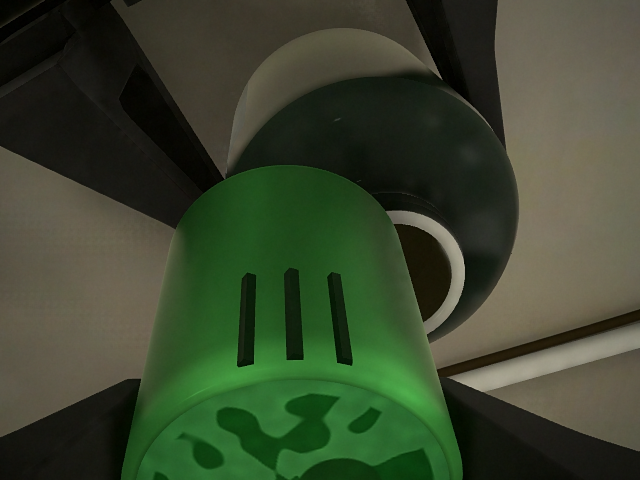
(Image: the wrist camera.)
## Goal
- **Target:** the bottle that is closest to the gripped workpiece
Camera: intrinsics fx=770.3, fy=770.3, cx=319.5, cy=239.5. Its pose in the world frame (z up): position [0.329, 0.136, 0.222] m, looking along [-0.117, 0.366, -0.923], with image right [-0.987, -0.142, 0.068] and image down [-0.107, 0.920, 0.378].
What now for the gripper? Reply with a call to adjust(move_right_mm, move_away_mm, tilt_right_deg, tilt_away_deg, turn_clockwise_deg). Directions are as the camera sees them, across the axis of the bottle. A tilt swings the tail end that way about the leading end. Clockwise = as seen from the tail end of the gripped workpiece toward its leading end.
adjust(16.6, 9.9, 2, -8, 0)
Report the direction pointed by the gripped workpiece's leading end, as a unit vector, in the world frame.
[0.01, -0.15, -0.99]
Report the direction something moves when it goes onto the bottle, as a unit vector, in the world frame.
[0.00, 0.00, -1.00]
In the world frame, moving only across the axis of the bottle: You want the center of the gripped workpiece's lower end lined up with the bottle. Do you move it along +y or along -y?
+y
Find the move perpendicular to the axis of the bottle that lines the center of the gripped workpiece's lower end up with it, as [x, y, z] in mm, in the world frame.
[-19.0, 3.6, 0.0]
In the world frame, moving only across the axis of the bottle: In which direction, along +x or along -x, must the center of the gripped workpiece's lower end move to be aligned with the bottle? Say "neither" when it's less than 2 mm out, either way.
-x
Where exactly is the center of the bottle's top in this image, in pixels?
[393, 282]
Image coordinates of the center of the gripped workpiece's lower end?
[286, 269]
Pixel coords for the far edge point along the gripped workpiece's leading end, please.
[310, 358]
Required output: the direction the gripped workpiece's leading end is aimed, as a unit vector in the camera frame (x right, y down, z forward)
[-0.06, -0.51, 0.86]
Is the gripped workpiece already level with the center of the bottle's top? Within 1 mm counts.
No
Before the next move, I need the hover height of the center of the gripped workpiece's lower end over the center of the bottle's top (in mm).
7.3 mm
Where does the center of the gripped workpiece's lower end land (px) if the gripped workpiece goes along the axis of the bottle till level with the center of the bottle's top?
[284, 251]
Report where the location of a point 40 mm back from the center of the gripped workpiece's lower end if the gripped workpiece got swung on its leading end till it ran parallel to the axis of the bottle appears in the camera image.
[296, 421]
